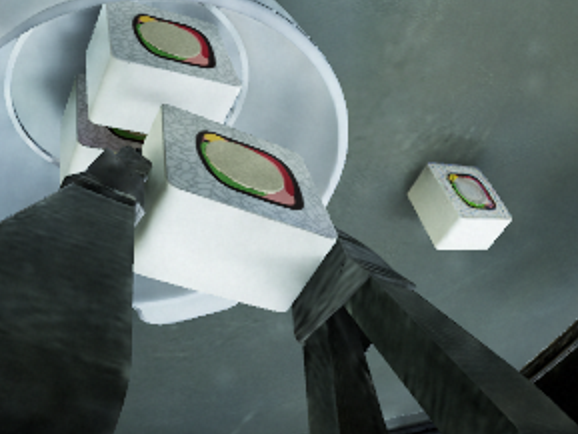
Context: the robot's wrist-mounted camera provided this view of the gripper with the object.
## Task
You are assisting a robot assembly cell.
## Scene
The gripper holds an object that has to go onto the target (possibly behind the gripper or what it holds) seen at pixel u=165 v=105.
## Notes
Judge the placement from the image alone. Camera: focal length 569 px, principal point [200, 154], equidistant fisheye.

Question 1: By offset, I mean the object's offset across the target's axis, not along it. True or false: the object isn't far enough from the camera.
False

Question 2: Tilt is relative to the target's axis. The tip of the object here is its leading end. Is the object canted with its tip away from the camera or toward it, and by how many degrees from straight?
Tip away from the camera, 14.8°

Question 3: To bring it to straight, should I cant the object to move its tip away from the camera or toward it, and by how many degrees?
Tip toward the camera, 14.8°

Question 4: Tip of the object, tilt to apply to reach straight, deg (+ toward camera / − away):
14.8°

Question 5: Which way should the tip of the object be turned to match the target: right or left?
Left

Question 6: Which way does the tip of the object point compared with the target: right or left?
Right

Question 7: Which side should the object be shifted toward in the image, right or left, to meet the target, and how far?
Left, 4 mm
